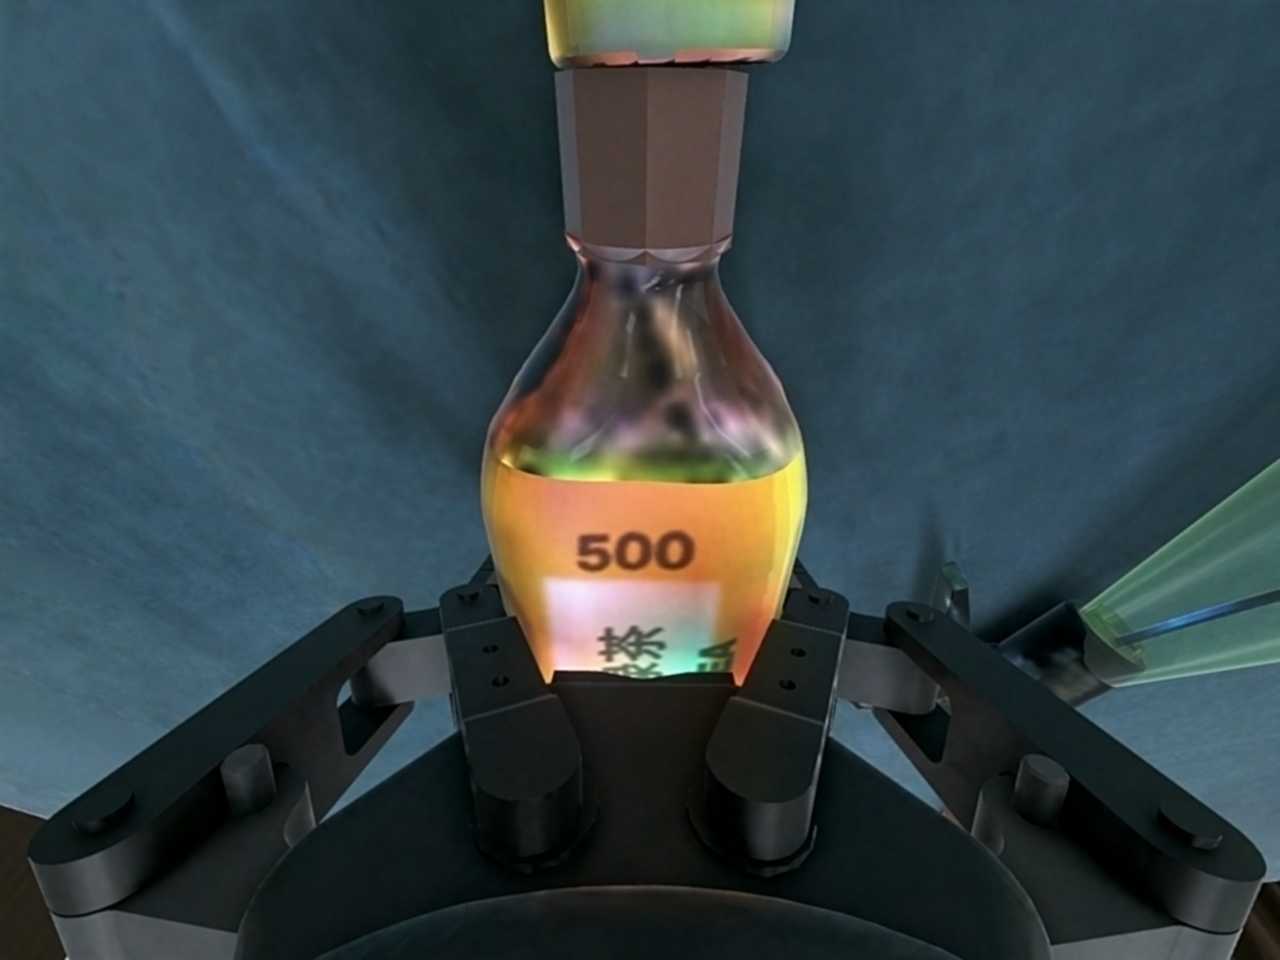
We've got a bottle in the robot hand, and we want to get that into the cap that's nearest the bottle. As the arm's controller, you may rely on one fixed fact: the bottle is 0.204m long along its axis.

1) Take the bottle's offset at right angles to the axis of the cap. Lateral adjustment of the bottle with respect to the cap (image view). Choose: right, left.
Right
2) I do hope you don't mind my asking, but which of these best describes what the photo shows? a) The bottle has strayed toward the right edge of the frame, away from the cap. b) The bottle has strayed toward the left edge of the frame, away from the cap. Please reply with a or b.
b
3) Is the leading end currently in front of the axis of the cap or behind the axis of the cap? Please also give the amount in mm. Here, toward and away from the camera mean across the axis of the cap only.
Hard to tell from this view: somewhere between 13.0 mm in front and 3.0 mm behind. A closer look or another angle would help.
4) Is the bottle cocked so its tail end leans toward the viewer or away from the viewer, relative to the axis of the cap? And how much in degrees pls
Toward, 1 deg
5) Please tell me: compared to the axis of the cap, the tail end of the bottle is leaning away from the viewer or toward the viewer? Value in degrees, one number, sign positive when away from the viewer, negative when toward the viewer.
-1
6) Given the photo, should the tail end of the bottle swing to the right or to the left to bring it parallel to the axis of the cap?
Right
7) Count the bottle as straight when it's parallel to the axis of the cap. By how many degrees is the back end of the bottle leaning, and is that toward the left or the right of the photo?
2°, toward the left.
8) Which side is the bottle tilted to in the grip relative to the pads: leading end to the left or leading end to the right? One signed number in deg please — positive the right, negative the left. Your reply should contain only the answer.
0
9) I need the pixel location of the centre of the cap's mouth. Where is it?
(668, 65)
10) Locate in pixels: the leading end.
(650, 72)
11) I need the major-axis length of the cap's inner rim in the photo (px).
206 px
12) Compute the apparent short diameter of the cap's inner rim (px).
8 px
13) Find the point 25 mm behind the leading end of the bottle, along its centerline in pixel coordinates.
(648, 258)
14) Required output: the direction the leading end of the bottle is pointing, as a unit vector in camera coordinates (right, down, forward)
[0.01, -0.81, -0.59]
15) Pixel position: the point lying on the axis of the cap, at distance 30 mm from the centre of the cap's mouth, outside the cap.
(667, 282)
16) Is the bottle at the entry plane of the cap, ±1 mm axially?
Yes
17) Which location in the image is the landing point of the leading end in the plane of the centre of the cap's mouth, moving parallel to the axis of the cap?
(650, 66)
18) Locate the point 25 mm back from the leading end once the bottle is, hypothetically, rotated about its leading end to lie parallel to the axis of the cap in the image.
(653, 257)
